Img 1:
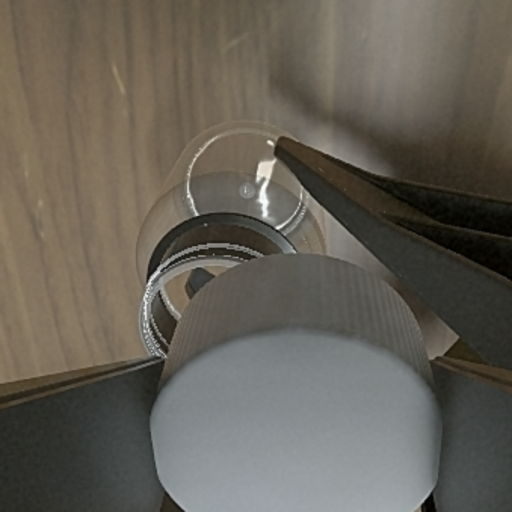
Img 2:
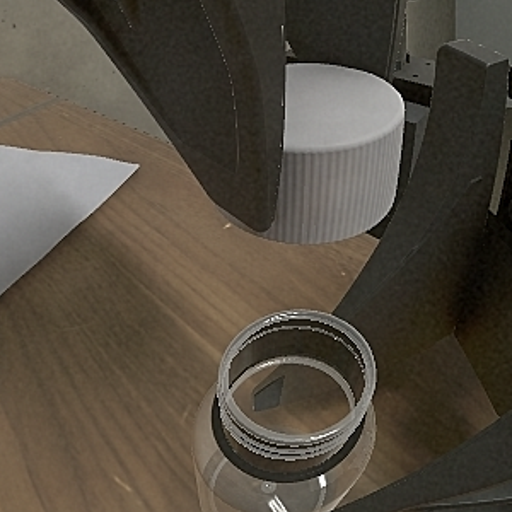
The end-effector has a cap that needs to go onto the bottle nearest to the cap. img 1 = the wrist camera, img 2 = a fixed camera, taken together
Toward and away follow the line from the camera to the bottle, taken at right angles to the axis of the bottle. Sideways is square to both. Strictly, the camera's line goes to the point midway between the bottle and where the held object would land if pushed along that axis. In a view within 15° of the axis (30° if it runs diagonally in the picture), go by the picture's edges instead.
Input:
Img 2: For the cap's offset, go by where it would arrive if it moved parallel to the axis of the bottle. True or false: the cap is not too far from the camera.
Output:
False
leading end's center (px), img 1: (302, 363)
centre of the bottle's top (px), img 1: (218, 330)
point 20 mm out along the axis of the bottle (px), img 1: (204, 397)
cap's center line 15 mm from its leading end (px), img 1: (302, 438)
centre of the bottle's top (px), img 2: (299, 368)
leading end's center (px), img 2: (307, 182)
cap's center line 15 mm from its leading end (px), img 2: (307, 111)
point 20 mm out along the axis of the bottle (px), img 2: (311, 303)
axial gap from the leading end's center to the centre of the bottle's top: 29.1 mm
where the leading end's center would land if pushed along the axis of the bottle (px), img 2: (299, 288)
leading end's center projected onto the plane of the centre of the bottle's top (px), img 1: (301, 267)

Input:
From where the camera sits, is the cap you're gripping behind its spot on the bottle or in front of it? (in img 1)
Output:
In front

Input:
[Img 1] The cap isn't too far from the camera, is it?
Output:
No, it isn't.
